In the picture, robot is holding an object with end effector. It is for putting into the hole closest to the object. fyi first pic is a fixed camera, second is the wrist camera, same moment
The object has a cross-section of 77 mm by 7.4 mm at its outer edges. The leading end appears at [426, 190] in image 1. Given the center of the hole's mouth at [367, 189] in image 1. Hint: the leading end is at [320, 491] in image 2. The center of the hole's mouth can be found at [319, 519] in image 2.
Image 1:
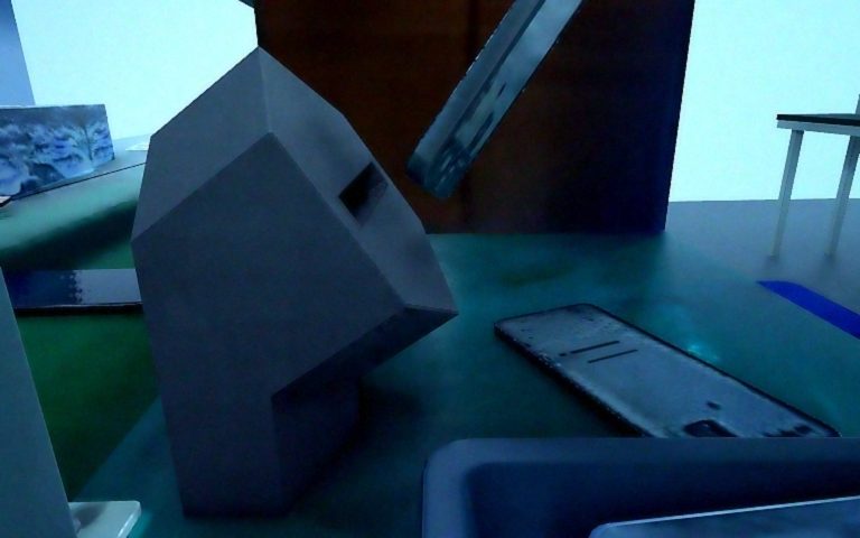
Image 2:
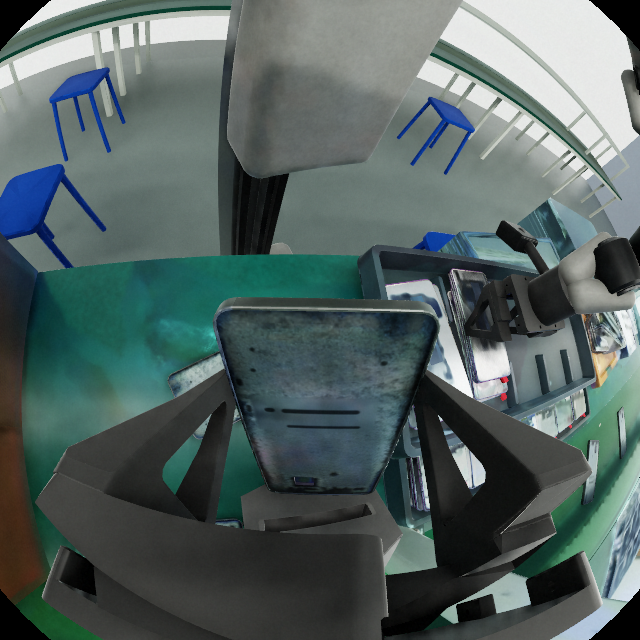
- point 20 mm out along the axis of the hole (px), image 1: [408, 159]
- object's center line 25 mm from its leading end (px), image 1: [464, 135]
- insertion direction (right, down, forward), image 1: [-0.81, 0.54, 0.21]
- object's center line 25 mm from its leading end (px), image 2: [321, 478]
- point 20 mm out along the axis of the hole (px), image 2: [321, 503]
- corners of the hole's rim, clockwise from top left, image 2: [262, 519], [366, 503], [372, 514], [265, 533]
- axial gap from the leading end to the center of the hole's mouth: 19 mm
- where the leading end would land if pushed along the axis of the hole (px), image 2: [318, 505]
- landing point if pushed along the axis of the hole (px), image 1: [387, 218]
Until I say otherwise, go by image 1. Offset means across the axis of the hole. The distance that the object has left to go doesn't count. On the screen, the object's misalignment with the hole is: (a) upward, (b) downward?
(b) downward
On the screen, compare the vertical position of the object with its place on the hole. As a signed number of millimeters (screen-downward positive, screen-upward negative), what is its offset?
+13 mm
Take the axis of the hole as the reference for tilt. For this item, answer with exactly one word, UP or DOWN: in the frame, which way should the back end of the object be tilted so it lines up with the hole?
DOWN
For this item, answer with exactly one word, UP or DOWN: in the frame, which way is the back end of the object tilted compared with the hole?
UP
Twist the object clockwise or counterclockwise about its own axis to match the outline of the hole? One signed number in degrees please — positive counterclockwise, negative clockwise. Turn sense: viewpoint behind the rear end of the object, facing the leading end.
+16
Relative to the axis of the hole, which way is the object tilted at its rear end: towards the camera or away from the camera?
away
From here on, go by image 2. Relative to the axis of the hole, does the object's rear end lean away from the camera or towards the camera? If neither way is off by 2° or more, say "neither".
towards
